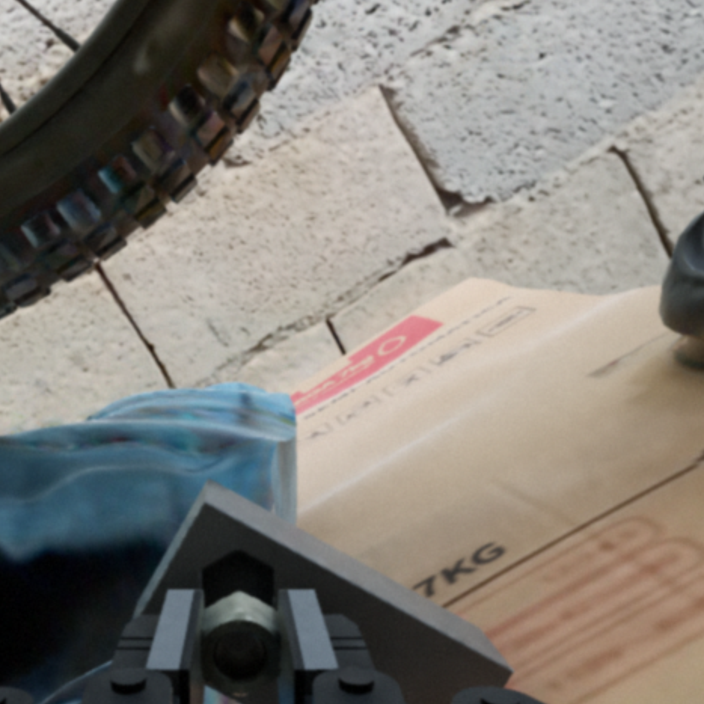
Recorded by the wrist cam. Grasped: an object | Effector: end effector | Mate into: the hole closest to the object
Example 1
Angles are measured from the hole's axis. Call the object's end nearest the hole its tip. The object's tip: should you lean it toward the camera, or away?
away
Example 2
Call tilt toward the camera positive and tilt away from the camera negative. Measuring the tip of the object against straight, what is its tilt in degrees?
+4°
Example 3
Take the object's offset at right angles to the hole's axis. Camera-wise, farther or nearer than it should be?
Nearer
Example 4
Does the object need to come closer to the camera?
No.
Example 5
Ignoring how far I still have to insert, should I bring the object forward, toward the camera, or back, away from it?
I should bring it back.
